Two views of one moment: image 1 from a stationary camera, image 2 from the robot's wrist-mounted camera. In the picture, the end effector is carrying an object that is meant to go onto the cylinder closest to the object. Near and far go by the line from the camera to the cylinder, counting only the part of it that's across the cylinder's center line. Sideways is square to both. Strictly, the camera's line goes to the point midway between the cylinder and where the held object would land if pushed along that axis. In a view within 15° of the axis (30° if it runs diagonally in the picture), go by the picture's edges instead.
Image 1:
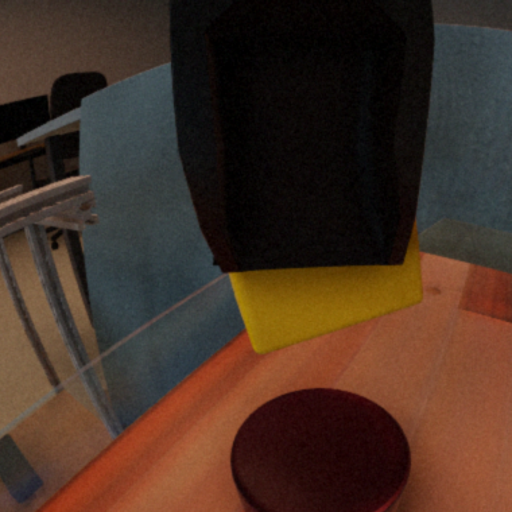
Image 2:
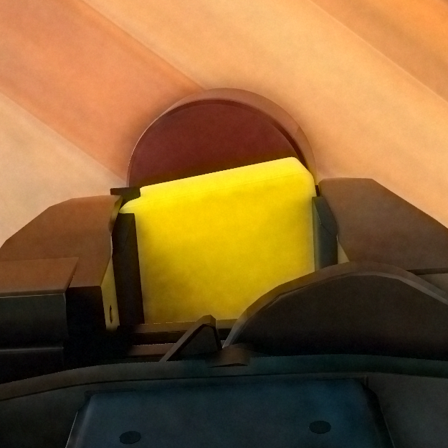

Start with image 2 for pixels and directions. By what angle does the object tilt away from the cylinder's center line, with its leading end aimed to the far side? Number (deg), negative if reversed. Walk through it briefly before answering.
Leading end at x=232, y=248
20 mm back along its center line: x=232, y=270
If it were straight, that would be at x=212, y=290
The difference has a component of 25.1 px to the near side
At about 5.66 px/mm, that's 25.1 / 5.66 = 4.4 mm
Its rear end leans asin(4.4 / 20) = 13° that way, so its leading end points to the far side
Answer: 13
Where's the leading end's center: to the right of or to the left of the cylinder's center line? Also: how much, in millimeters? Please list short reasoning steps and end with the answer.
Leading end at x=232, y=248, cylinder at x=216, y=194
Gap along the axis ≈ 33.0 mm
Pushed straight on, it lands at x=256, y=197
Its miss has a component of 36.3 px right
Scale that way ≈ 4.55 px/mm
Offset = 36.3 / 4.55 = 8.0 mm
Answer: Right, 8.0 mm
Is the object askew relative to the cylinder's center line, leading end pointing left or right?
Left
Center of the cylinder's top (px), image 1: x=321, y=446
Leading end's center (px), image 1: x=317, y=300
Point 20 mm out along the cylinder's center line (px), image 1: x=322, y=383
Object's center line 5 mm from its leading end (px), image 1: x=312, y=276
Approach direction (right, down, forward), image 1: [0.01, 0.84, 0.55]
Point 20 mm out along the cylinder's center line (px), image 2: x=198, y=223
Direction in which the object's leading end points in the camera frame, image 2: [0.02, -0.18, 0.98]
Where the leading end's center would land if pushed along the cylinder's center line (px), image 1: x=317, y=418
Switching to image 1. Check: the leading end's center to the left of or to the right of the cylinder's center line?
Left
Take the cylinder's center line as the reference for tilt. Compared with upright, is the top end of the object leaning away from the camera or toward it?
away
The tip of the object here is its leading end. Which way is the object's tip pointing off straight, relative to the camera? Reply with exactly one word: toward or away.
toward
